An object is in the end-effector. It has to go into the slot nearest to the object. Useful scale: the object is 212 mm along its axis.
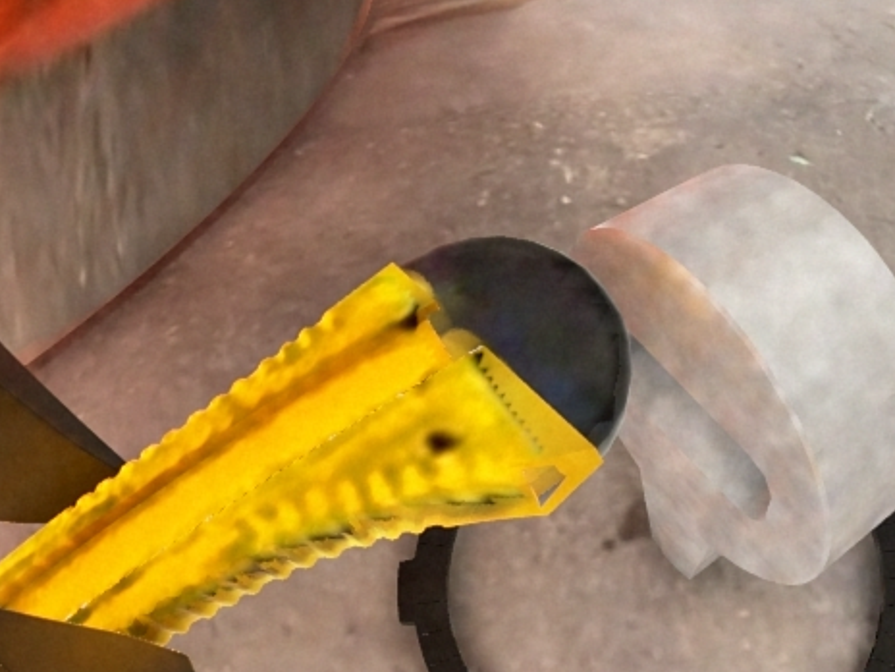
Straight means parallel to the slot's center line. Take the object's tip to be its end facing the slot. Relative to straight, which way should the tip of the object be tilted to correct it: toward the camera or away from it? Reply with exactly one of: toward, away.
away

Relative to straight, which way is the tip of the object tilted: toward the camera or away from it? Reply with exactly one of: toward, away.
toward

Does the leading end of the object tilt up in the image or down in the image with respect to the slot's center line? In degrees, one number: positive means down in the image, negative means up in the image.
+1.3

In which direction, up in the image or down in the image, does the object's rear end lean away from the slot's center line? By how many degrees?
Up, 1.3°

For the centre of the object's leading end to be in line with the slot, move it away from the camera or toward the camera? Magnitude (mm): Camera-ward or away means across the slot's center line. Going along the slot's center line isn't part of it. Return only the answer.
Away, 11 mm

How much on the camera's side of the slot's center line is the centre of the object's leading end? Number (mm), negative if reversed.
+11
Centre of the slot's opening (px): [679, 418]
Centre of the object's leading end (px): [607, 300]
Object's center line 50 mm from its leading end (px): [314, 474]
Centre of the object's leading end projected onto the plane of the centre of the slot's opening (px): [631, 287]
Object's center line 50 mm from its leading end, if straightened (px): [314, 480]
